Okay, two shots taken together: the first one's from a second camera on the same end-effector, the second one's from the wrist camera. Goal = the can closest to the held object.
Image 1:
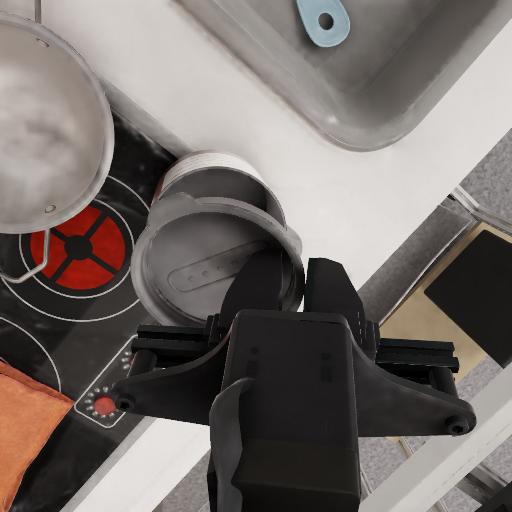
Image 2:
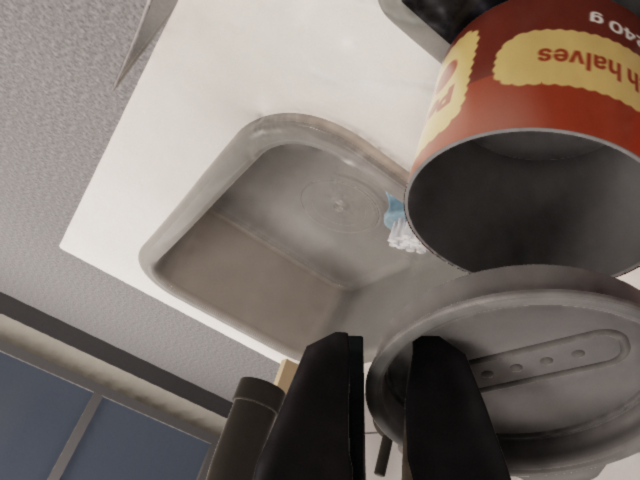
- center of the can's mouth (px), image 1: (217, 236)
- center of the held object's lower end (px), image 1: (220, 266)
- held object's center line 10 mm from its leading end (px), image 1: (217, 281)
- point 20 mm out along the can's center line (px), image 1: (220, 250)
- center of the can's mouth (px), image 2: (527, 221)
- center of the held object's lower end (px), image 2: (515, 362)
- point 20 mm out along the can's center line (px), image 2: (519, 285)
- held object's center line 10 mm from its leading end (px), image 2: (523, 401)
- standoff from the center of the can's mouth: 39.6 mm
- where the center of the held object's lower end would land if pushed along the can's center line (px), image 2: (530, 222)
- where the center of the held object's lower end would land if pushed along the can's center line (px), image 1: (215, 235)
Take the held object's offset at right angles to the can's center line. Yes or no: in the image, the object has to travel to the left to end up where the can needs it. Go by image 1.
No
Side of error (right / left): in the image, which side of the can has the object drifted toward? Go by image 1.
Left
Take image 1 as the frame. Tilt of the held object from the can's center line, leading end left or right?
right
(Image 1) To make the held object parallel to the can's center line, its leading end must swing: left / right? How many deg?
left, 14°
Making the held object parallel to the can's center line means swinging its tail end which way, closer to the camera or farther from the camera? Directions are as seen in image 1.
closer
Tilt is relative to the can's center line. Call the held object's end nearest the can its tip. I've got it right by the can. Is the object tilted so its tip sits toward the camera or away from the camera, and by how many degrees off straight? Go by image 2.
Tip away from the camera, 13°
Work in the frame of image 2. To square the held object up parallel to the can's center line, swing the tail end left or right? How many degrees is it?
left, 14°
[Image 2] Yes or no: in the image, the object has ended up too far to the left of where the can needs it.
No
